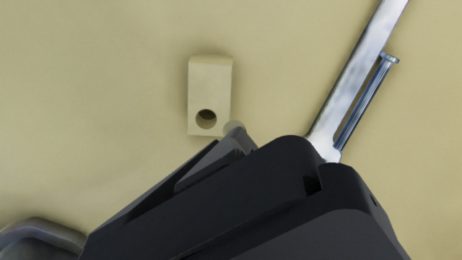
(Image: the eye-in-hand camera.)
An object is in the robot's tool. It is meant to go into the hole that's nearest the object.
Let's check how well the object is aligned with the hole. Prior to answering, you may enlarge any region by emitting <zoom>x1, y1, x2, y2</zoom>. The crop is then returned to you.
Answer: <zoom>170, 50, 290, 170</zoom>
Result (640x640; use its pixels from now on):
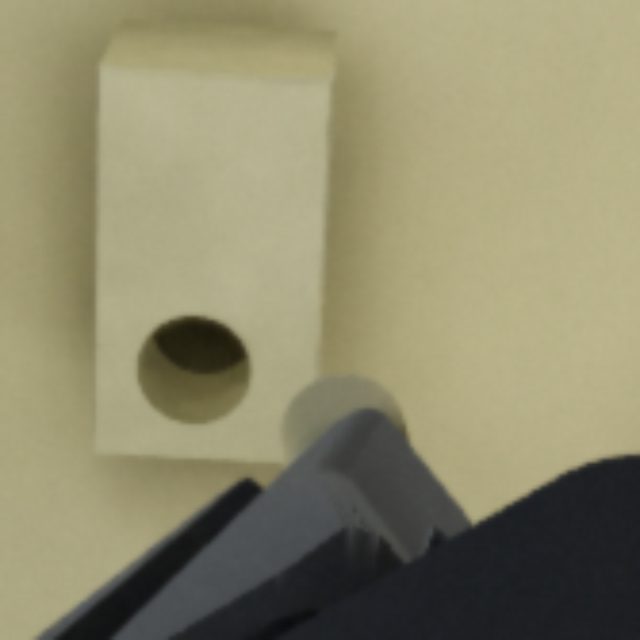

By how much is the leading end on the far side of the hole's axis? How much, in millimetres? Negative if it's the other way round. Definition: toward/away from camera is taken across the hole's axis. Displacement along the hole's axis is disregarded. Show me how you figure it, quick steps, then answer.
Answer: Leading end at (342, 429), hole at (193, 370)
Gap along the axis ≈ 28.8 mm
Pushed straight in, it lands at (346, 323)
Its miss has a component of 67.1 px toward the camera
Scale that way ≈ 9.23 px/mm
Offset = 67.1 / 9.23 = 7.3 mm
So: -7.3

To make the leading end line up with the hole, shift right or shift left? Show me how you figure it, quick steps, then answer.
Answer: Leading end at (342, 429), hole at (193, 370)
Gap along the axis ≈ 28.8 mm
Pushed straight in, it lands at (346, 323)
Its miss has a component of 145.2 px right
Scale that way ≈ 9.77 px/mm
Offset = 145.2 / 9.77 = 14.9 mm
So: left
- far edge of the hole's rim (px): (187, 423)
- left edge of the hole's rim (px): (136, 363)
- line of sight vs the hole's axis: 21 degrees
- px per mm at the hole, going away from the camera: 9.1
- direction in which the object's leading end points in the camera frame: [-0.08, -0.44, 0.89]
